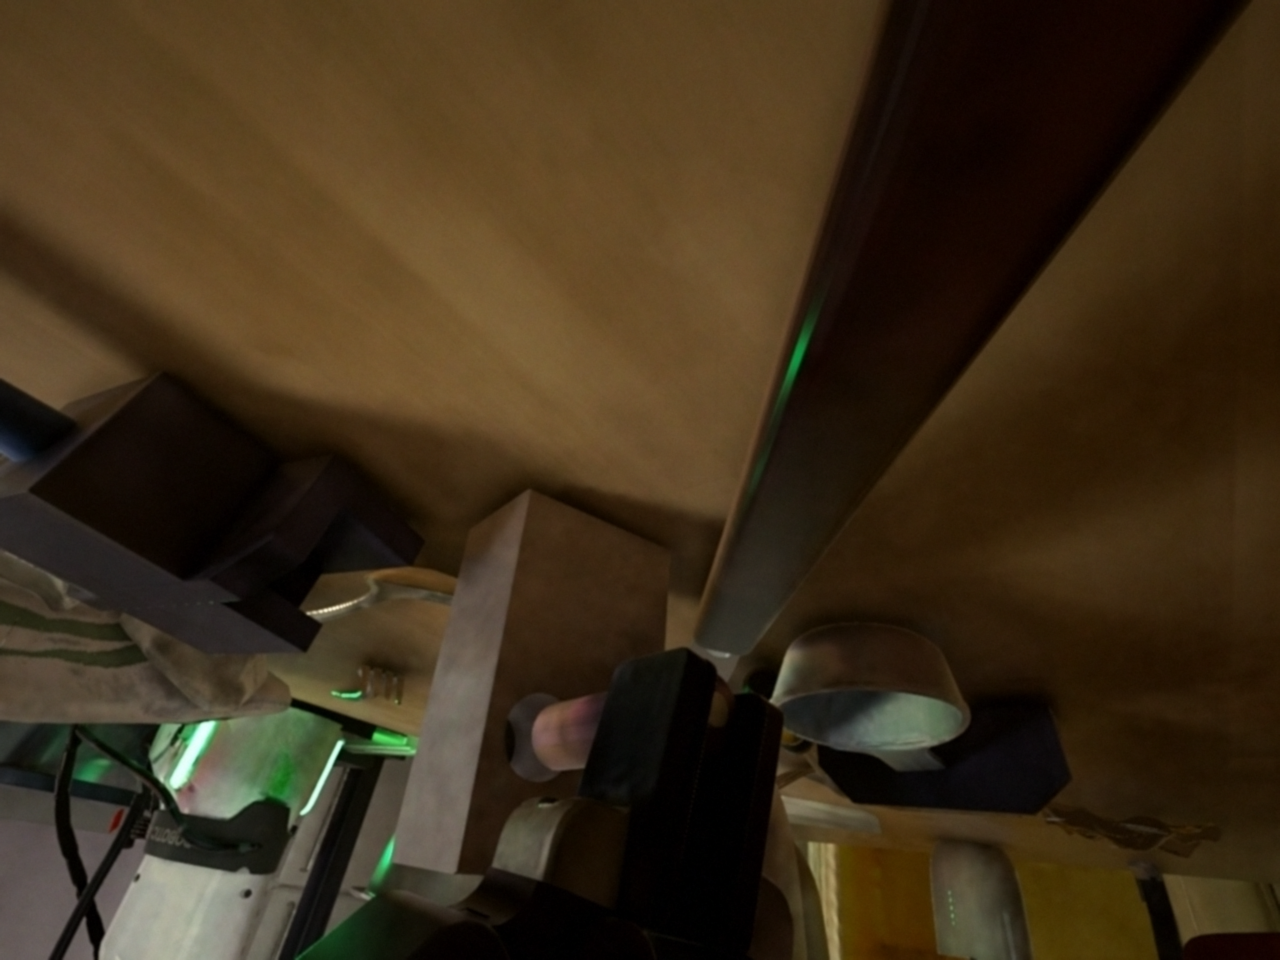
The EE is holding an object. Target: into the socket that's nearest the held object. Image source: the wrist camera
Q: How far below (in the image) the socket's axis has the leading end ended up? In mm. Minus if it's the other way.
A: 0.5
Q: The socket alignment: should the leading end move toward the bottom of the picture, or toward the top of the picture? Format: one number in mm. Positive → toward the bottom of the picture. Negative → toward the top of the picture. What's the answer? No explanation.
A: -0.5
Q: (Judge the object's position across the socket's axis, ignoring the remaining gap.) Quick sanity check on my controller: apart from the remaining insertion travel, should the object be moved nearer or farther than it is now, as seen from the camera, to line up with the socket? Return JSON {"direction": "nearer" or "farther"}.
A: {"direction": "farther"}
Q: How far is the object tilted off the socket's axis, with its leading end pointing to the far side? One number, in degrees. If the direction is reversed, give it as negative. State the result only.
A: 0
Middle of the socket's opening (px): x=540, y=736
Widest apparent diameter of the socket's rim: 89 px
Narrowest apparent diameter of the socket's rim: 71 px
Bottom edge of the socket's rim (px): x=542, y=781
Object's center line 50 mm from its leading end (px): x=713, y=709
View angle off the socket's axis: 31°
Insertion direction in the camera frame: [-0.64, 0.36, 0.68]
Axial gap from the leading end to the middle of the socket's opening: 11.1 mm
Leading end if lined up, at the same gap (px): x=565, y=732
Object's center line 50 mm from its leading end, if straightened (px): x=714, y=715
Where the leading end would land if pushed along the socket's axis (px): x=532, y=739
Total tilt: 1°
